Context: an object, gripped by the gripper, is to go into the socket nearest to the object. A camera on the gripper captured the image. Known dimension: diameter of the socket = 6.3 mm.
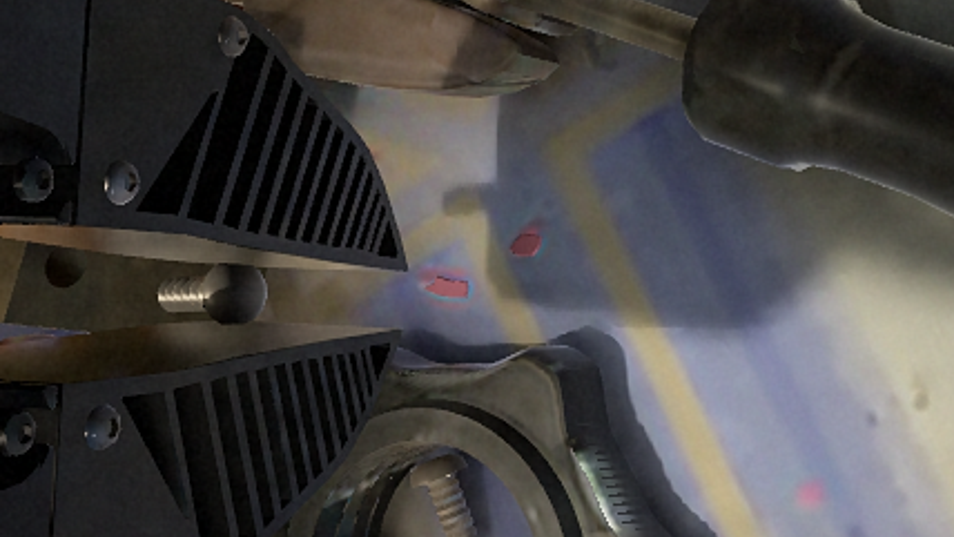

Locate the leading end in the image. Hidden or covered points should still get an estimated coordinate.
[164, 294]

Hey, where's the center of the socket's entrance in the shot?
[66, 265]

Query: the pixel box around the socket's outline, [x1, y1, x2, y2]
[45, 242, 86, 288]

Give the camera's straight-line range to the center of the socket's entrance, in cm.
22.2 cm

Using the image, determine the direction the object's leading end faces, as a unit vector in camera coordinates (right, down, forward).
[-0.86, 0.05, 0.51]

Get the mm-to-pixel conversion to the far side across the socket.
6.3

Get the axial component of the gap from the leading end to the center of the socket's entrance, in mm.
19.2

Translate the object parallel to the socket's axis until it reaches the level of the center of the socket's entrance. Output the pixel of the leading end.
[61, 262]

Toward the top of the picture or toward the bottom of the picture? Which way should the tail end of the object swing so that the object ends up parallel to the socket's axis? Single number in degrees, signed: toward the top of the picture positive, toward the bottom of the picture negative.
-11

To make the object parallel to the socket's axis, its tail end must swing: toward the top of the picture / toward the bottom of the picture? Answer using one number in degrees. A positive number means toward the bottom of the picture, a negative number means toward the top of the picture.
+11

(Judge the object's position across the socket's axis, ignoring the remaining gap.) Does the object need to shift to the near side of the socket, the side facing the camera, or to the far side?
far

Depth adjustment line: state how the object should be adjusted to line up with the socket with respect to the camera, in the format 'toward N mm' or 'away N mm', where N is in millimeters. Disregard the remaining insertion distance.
away 0.9 mm

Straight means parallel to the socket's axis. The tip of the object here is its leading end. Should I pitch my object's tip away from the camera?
No.

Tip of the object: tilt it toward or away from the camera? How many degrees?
Toward, 12°
